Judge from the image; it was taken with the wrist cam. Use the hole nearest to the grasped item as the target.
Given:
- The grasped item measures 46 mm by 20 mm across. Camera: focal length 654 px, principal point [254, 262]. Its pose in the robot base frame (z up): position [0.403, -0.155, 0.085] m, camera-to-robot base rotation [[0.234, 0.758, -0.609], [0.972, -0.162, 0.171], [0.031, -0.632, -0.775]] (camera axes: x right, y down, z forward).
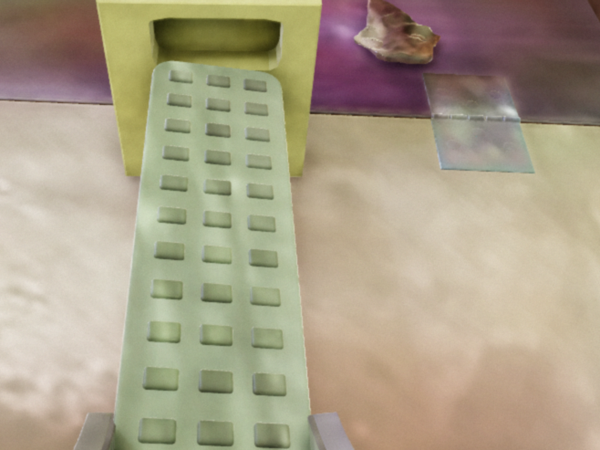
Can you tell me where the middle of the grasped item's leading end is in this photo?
[215, 84]
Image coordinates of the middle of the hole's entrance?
[216, 45]
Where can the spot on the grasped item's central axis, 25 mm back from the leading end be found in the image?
[215, 129]
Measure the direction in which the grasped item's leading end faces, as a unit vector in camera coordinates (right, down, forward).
[-0.03, -0.78, 0.62]
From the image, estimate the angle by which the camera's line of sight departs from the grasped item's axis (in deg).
36
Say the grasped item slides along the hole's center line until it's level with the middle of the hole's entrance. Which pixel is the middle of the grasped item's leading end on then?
[215, 79]
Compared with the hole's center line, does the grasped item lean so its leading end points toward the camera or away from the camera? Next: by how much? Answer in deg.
1° toward
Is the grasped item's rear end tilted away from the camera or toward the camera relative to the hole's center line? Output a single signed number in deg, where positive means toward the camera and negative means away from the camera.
-1
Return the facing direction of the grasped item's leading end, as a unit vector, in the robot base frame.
[-0.98, 0.20, 0.01]
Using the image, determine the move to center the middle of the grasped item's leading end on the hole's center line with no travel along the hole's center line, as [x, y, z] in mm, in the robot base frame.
[0.1, 0.5, 14.5]
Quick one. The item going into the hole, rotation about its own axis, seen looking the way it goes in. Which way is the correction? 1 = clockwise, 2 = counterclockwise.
2
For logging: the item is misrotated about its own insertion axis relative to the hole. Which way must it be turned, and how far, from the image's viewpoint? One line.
counterclockwise 8 degrees
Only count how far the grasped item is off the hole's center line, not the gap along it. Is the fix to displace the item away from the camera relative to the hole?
No
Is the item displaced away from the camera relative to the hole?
Yes
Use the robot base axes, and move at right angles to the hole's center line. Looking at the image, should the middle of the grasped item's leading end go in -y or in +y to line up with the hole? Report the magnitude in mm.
1 mm +y
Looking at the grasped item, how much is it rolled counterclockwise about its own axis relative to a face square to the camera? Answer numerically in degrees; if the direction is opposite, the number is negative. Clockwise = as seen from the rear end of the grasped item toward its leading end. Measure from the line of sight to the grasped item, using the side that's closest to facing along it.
-6
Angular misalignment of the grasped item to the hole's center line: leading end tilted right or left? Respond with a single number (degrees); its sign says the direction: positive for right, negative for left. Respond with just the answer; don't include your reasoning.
0
